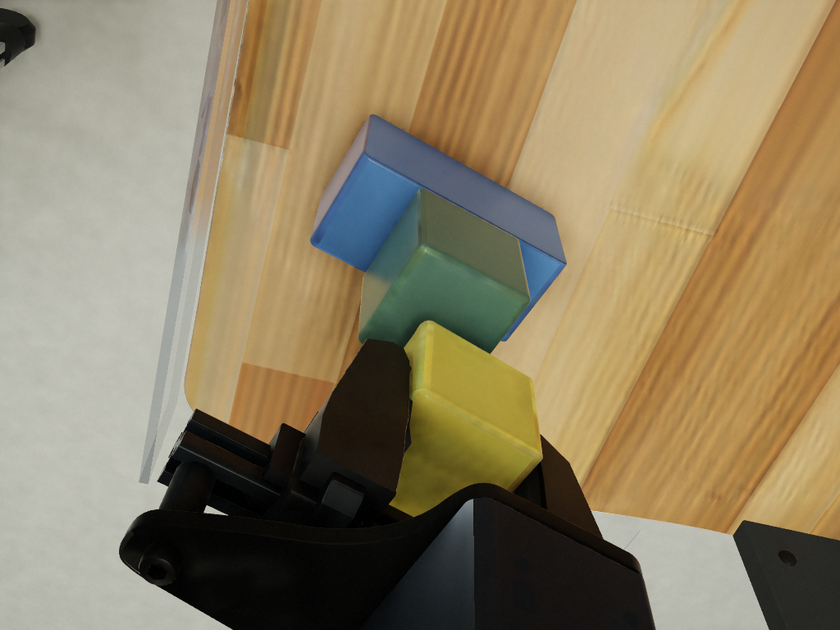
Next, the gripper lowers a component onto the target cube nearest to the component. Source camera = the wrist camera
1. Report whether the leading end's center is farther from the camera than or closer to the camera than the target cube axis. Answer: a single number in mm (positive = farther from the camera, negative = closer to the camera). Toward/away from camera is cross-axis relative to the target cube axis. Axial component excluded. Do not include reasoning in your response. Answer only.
13.6
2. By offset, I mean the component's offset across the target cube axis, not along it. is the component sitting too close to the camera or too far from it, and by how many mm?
too far from the camera, 13.6 mm
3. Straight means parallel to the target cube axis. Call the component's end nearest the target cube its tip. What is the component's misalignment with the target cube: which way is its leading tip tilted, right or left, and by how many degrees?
Right, 2 degrees
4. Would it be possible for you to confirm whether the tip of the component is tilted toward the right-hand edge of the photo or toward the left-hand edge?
It is tilted toward the right-hand edge.
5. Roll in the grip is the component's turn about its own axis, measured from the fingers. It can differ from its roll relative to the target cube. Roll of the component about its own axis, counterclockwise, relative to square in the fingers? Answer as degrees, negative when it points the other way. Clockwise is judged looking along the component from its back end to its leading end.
-1
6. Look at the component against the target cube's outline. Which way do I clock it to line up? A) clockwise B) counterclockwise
B
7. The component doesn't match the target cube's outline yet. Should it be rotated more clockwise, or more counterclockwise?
It should be rotated more counterclockwise.
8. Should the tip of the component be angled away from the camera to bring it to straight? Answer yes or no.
no
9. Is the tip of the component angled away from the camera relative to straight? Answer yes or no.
yes
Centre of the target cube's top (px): (443, 323)
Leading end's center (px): (444, 395)
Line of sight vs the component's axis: 33°
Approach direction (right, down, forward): [0.00, -0.55, 0.84]
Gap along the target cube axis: 9.1 mm
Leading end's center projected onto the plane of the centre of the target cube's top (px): (443, 371)
